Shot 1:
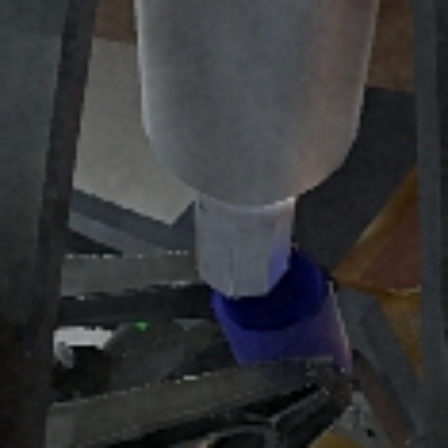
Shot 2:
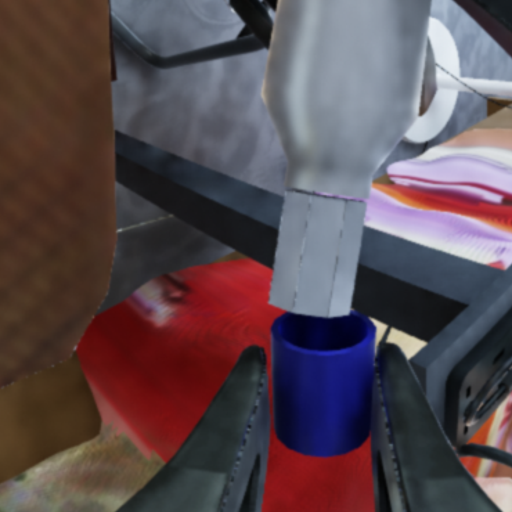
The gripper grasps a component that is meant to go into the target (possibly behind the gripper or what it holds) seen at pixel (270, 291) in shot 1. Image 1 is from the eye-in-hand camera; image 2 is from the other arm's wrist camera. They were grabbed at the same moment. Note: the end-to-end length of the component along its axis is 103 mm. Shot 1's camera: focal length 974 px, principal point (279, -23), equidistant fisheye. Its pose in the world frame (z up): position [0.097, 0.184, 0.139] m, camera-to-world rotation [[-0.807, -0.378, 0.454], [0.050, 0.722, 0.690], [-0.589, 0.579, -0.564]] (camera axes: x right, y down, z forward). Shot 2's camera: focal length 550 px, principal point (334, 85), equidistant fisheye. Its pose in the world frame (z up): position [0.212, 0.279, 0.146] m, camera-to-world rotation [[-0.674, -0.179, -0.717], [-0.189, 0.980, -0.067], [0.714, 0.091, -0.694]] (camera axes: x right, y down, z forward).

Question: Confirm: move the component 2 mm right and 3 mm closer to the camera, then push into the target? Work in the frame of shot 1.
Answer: No. Swing the component's back end 12 degrees left and 10 degrees farther from the camera, pivoting on its leading end. Then make that move, and push it straight in.
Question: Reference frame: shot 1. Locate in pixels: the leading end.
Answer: (241, 259)
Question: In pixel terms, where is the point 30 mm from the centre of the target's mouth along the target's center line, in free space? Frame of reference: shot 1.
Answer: (223, 154)
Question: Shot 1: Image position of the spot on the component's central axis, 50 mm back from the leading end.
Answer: (252, 12)
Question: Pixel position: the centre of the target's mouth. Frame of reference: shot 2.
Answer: (323, 328)
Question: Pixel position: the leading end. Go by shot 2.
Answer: (308, 306)
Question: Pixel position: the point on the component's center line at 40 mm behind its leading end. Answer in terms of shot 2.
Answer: (345, 64)
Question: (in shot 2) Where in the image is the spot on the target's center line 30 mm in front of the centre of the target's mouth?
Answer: (326, 157)
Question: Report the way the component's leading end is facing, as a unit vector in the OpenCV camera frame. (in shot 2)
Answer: [-0.15, 0.97, -0.17]
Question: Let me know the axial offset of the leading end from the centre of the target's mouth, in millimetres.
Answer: 6 mm
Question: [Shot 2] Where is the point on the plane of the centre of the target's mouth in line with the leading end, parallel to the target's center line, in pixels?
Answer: (308, 336)
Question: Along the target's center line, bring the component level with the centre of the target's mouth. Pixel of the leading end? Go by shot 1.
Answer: (249, 282)
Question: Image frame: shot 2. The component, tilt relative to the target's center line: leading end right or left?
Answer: Left
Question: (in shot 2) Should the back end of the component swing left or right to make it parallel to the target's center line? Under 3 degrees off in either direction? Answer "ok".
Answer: Left
